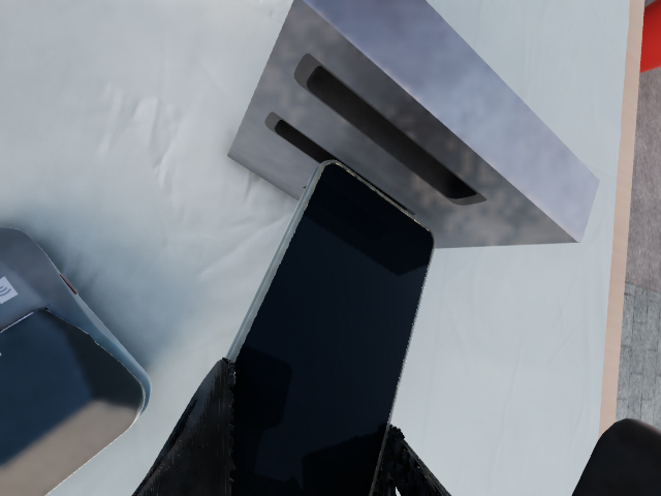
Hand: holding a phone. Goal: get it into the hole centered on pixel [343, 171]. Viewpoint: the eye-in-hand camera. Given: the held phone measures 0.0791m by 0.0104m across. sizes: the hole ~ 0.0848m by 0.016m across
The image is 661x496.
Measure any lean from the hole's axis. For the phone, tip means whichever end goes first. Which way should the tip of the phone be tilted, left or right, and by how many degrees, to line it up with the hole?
Right, 4 degrees
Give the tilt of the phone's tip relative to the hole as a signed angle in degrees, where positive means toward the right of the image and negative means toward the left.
-4°
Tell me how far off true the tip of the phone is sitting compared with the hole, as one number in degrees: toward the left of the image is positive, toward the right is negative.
4°
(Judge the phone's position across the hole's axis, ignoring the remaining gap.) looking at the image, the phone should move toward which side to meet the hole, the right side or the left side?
the left side
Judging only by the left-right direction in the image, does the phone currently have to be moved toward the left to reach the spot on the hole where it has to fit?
Yes
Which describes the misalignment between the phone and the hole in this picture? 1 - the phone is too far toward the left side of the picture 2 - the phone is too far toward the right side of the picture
2
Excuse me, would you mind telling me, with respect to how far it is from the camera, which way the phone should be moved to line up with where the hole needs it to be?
Farther from the camera
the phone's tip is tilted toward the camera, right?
no
